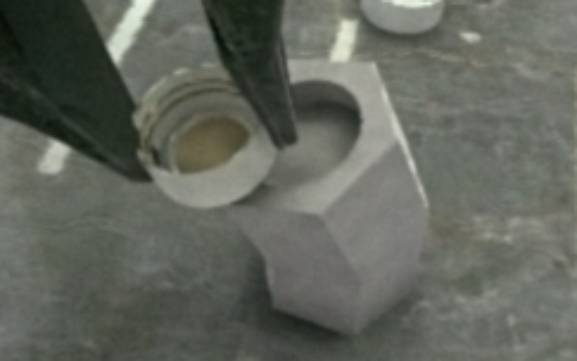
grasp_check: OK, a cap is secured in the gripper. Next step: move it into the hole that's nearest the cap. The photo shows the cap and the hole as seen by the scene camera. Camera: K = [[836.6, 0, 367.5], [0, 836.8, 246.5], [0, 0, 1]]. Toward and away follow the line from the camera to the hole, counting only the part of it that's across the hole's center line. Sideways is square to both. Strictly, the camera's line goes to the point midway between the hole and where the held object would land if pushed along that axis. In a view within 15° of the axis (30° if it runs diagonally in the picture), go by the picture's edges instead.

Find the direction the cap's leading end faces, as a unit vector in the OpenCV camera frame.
[0.15, 0.44, 0.89]

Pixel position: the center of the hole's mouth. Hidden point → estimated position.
(299, 131)

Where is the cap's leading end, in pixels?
(215, 154)

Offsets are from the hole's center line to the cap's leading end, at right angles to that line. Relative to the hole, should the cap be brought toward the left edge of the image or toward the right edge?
It should be brought toward the right edge.

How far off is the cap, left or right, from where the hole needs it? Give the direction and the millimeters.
19 mm left

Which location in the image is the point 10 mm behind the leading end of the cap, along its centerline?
(201, 130)

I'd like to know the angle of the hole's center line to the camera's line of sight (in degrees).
43 deg

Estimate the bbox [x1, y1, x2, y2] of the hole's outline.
[238, 79, 362, 186]

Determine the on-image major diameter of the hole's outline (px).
131 px

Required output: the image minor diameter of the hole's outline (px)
97 px

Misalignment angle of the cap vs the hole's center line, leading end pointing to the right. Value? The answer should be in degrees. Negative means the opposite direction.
-5

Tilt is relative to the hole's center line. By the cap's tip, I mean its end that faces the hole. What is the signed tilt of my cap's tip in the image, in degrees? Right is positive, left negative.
-5°

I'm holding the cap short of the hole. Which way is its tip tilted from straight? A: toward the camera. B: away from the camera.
B

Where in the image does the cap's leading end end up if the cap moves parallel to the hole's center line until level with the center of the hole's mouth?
(222, 162)

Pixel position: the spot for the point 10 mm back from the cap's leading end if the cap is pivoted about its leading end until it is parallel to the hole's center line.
(196, 128)

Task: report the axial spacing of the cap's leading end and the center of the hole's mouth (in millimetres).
3 mm
